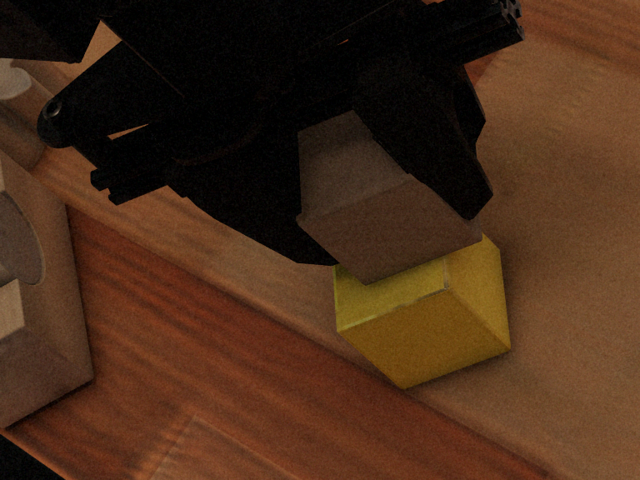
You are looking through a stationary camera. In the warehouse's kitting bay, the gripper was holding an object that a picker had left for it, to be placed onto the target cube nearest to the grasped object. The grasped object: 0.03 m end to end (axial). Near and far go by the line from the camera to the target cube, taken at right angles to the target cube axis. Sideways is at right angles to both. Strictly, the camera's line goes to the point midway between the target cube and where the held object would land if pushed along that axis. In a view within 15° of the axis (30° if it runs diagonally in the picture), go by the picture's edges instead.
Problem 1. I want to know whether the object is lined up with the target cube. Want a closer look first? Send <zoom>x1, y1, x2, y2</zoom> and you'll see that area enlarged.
<zoom>210, 0, 590, 380</zoom>
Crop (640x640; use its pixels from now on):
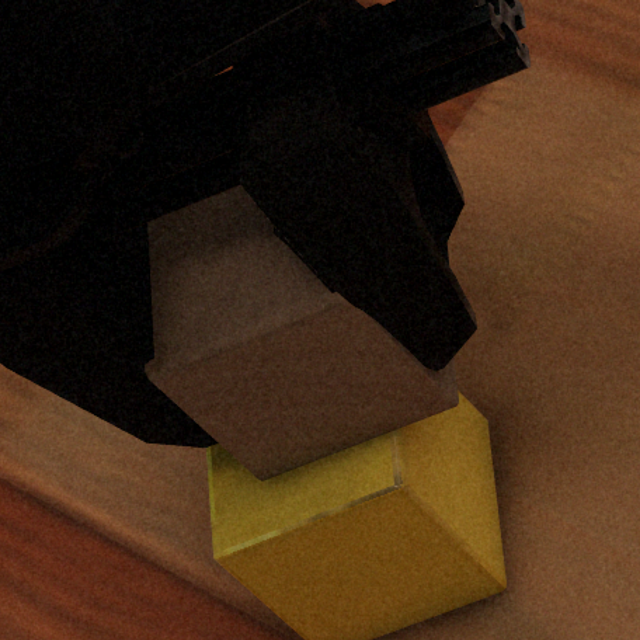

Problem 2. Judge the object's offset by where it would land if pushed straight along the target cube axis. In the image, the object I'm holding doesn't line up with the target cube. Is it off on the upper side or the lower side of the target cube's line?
upper

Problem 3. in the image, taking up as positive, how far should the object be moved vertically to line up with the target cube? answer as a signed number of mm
-12 mm

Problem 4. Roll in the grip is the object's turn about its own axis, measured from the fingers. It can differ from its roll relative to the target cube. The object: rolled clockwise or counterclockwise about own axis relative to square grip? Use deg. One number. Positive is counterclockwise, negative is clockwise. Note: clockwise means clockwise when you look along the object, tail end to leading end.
1

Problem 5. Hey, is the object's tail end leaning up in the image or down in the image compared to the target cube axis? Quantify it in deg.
0°

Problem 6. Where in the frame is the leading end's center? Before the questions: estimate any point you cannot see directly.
(352, 357)

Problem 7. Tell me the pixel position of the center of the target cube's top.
(298, 435)

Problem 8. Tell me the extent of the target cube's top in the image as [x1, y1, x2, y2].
[197, 310, 403, 561]

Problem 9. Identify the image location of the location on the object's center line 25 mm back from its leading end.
(256, 263)

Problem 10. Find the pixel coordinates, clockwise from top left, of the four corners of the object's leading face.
(248, 308), (440, 230), (461, 408), (262, 485)

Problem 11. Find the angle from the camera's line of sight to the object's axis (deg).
43°

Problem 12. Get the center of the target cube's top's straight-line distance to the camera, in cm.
56.3 cm

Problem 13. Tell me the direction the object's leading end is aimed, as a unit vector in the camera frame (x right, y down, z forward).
[0.52, 0.47, 0.71]

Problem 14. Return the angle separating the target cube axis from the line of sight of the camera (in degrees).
44°

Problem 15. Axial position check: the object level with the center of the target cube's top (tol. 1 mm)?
Yes

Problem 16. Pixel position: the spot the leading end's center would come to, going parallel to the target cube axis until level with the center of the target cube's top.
(353, 358)

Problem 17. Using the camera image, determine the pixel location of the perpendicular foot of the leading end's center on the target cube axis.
(297, 434)

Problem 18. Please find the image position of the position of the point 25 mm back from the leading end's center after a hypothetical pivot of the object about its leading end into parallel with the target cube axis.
(256, 261)
